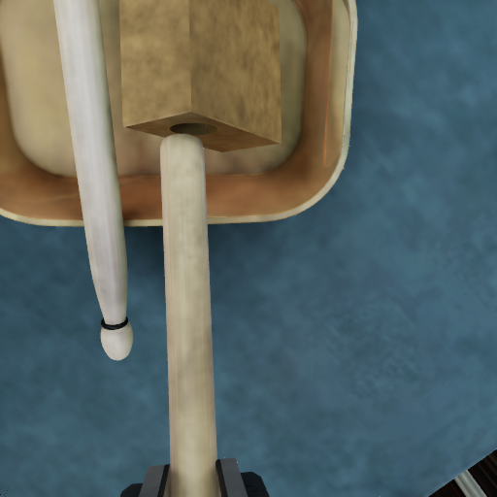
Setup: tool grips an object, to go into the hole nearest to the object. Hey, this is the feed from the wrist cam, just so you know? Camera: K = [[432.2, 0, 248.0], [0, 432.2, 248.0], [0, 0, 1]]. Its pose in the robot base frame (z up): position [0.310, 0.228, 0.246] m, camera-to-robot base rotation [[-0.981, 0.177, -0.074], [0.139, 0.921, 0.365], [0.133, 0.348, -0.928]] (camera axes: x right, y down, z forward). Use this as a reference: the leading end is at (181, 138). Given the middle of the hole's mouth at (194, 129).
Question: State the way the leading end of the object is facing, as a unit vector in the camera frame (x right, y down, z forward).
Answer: [-0.05, -0.99, 0.16]
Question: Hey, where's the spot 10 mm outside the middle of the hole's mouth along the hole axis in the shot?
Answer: (194, 157)
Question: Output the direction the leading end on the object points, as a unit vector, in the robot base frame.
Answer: [-0.13, -0.86, -0.50]
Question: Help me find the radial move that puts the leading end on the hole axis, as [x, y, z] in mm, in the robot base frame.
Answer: [-4.5, 0.8, -0.3]
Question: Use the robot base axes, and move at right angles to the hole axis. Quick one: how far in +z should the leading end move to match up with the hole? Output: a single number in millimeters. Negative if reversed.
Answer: -0.3
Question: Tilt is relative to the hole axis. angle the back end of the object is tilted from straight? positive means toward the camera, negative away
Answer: +11°
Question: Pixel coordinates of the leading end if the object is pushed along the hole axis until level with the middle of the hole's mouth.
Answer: (181, 129)
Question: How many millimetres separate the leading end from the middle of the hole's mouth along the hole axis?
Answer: 3.4 mm
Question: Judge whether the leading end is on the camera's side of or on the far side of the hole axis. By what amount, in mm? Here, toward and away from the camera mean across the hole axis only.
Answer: camera's side, 0.3 mm
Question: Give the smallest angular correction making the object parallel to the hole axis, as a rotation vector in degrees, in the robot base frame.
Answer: [-11, 2, 0]
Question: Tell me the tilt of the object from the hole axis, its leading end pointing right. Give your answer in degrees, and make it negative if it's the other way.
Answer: 0
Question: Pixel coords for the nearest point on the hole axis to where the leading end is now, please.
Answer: (194, 138)
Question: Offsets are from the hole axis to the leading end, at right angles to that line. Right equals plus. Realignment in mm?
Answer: 4.5 mm
